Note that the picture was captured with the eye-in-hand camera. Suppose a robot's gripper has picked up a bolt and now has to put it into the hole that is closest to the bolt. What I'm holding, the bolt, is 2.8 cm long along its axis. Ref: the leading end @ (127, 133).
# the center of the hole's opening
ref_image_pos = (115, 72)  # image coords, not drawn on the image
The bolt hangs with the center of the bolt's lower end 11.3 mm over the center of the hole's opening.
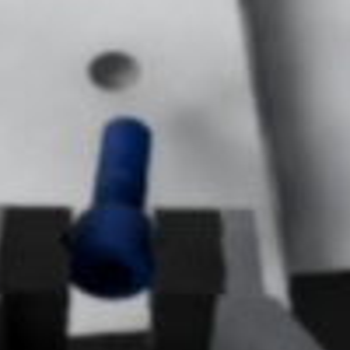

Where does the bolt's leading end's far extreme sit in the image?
(125, 150)
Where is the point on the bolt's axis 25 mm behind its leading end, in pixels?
(112, 255)
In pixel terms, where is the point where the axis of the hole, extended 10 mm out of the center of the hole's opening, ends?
(110, 114)
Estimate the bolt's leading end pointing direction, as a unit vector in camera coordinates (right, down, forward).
[0.02, -0.60, 0.80]
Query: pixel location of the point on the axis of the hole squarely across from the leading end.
(109, 120)
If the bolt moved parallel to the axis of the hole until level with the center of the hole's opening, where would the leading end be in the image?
(132, 85)
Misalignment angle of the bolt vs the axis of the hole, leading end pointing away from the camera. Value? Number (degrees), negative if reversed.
+1
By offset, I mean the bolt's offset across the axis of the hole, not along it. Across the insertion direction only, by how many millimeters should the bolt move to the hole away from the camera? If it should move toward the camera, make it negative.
-3 mm
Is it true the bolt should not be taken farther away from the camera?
Yes
